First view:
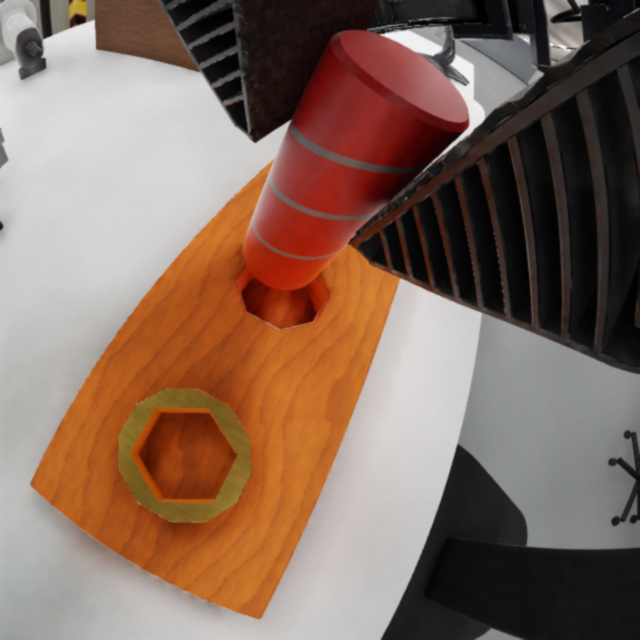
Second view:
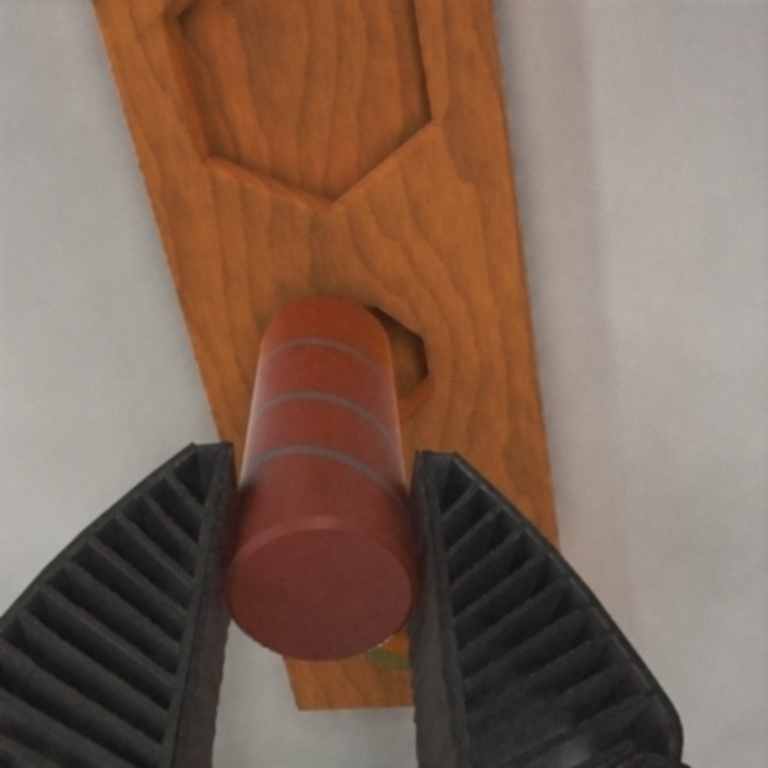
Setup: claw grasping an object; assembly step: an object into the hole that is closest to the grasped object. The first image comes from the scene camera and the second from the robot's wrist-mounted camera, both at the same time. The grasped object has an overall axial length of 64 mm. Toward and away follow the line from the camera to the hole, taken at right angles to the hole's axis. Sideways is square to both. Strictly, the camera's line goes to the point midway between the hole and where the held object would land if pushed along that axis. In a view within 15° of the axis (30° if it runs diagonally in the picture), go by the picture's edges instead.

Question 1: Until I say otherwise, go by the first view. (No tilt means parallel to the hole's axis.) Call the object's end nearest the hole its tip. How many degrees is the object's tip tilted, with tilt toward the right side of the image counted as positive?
-7.8°

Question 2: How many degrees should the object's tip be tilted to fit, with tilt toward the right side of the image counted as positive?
7.8°

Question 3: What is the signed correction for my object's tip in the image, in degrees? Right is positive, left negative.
7.8°

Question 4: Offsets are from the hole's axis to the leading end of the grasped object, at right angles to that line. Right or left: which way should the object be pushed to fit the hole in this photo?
It should be pushed to the right.

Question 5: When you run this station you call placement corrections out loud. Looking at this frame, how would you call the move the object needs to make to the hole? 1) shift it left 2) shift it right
2

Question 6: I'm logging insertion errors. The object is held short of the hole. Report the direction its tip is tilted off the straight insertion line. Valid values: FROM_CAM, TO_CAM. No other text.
FROM_CAM

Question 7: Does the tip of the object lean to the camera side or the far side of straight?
It leans to the far side, by 8.9°.

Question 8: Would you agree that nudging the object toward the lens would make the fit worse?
No
